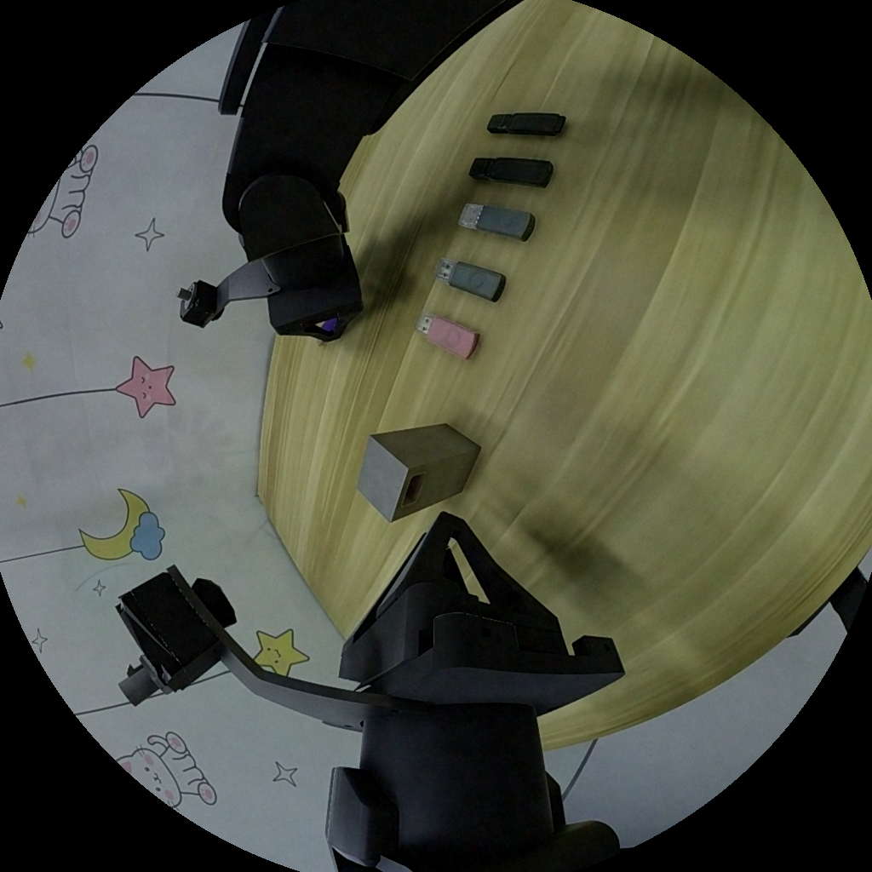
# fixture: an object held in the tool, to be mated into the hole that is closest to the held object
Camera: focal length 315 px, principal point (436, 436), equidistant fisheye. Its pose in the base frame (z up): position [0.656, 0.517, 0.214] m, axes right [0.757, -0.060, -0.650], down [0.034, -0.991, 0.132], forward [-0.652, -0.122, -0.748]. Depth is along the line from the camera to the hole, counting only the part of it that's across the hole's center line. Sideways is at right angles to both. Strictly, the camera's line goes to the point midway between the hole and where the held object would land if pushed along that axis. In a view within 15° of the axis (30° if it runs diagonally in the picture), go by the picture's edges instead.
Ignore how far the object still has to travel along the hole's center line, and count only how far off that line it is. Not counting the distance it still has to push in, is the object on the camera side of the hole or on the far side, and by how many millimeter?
On the far side, 13 mm.
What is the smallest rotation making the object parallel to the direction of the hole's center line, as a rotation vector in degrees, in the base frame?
[-1, -3, 9]
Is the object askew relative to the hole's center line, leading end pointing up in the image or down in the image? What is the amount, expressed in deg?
5° up
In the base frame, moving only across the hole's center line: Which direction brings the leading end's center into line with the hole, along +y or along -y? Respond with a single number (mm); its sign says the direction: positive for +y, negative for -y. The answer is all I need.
+10
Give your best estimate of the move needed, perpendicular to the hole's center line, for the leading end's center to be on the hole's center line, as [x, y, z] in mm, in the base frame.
[5.5, 10.3, 6.4]
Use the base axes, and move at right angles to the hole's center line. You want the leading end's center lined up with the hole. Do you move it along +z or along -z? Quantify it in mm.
6 mm +z
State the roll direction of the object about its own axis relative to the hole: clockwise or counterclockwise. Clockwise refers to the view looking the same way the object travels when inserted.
clockwise
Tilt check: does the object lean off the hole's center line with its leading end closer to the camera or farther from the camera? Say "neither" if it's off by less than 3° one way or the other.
closer
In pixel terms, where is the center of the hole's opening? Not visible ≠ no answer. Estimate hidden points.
(413, 489)
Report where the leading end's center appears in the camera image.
(435, 520)
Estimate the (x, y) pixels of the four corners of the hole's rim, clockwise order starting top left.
(411, 476), (426, 472), (415, 501), (401, 506)
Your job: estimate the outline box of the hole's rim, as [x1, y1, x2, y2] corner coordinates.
[401, 472, 426, 506]
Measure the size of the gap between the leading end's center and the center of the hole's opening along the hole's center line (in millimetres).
16
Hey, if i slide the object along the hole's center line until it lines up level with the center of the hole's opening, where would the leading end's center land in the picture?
(416, 502)
